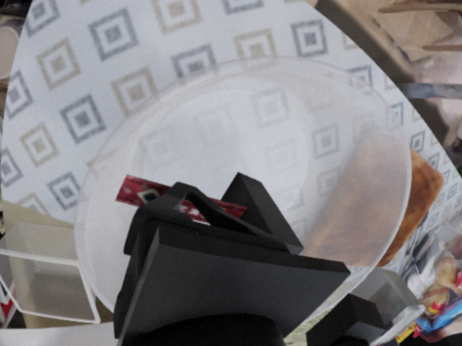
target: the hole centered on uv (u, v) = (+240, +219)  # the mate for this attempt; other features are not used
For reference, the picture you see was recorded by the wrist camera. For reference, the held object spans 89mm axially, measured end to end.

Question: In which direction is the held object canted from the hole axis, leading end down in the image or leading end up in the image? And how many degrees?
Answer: 5.1° up

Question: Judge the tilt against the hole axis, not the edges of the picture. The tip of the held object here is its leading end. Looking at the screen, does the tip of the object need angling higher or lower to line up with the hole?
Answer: Lower

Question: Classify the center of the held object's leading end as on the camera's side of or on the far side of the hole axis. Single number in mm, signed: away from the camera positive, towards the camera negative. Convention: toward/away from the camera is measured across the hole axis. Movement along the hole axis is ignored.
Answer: -10.9

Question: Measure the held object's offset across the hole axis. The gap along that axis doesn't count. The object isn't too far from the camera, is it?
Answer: No, it isn't.

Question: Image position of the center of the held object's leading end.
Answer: (238, 218)

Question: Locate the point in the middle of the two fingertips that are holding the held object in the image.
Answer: (180, 203)

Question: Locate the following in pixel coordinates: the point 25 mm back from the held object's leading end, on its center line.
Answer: (208, 211)

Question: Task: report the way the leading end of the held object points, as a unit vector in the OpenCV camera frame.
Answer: [0.84, 0.25, 0.49]

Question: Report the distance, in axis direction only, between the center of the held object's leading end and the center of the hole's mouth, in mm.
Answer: 8.0

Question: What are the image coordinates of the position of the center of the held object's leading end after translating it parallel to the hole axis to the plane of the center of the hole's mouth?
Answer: (247, 221)
